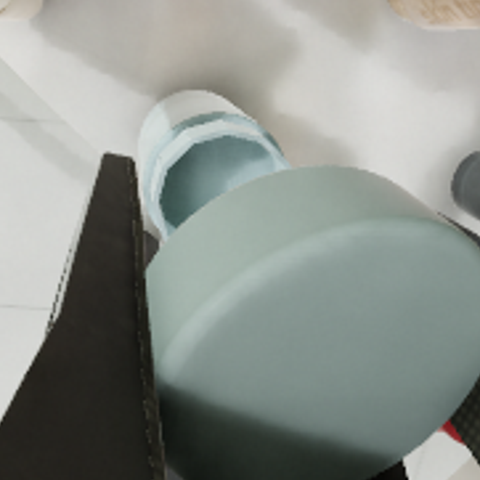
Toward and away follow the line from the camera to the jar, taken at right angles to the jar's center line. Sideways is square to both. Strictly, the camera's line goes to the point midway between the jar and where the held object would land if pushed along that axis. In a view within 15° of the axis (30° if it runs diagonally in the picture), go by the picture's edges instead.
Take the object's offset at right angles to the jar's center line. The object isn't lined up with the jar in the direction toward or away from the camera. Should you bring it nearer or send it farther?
Farther
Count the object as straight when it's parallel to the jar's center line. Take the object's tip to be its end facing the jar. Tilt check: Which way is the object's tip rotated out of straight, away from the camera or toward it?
The tip is rotated 9° toward the camera.
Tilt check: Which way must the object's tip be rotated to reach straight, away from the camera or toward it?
The tip must be rotated 9° away from the camera.
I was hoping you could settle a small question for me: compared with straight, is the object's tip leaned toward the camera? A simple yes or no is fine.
Yes
